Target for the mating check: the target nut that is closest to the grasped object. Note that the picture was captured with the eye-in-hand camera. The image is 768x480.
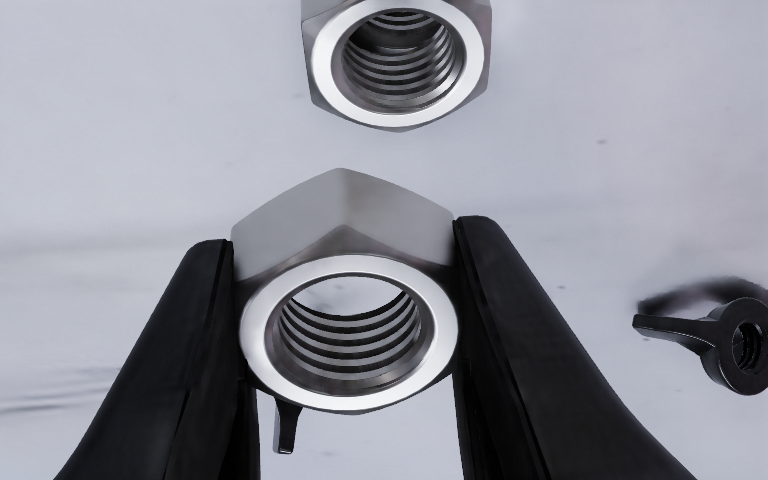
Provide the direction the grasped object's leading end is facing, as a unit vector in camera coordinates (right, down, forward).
[-0.07, -0.62, 0.78]

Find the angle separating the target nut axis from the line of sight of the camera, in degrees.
40 deg

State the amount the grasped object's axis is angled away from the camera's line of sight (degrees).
40 deg

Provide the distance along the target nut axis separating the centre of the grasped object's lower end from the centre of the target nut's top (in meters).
0.0276 m

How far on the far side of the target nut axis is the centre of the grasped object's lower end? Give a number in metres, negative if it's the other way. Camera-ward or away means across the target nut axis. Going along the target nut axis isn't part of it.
0.0038

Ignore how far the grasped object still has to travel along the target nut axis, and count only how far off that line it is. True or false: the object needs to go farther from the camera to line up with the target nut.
False

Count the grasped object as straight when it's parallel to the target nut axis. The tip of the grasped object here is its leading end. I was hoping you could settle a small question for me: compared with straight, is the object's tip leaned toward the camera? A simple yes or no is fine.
No

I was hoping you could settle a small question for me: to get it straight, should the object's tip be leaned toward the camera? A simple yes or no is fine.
Yes

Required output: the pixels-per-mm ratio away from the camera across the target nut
6.2

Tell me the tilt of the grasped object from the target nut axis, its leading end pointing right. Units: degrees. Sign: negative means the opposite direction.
-1

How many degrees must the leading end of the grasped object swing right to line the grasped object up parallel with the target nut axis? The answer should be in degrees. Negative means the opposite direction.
1

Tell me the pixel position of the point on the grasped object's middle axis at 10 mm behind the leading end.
(349, 323)

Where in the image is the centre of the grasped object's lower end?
(345, 260)

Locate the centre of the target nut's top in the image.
(397, 64)
